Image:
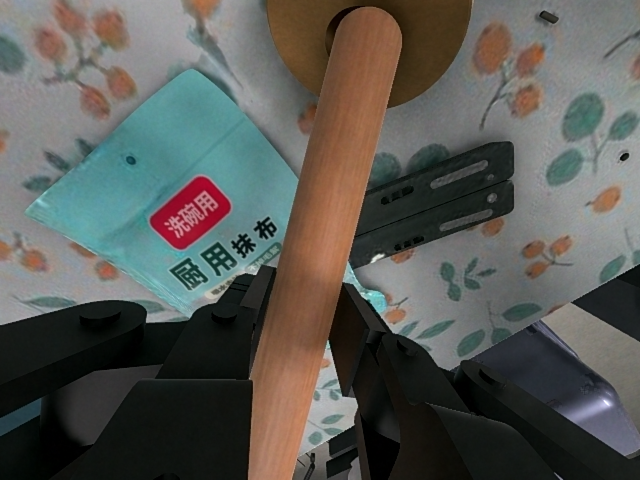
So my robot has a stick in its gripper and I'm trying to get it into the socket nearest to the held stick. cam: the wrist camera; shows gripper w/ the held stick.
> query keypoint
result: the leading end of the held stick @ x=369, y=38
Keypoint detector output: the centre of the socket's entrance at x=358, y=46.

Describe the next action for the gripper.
Swing the stick's rear end 5° to the near side, pivoting on its leading end. Shift the stick 3.3 mm left and 6.4 mm to the far side. Then push it straight in.
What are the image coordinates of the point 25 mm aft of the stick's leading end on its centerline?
x=353, y=102
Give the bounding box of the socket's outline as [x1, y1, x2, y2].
[325, 5, 394, 76]
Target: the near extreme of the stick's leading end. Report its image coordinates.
x=377, y=3
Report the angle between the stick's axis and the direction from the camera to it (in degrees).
47
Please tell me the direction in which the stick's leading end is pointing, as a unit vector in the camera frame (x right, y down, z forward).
[0.24, -0.97, -0.04]
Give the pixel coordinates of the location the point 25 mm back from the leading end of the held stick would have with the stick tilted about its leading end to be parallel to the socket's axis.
x=355, y=98
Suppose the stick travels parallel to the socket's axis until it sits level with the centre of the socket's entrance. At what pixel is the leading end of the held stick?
x=370, y=33
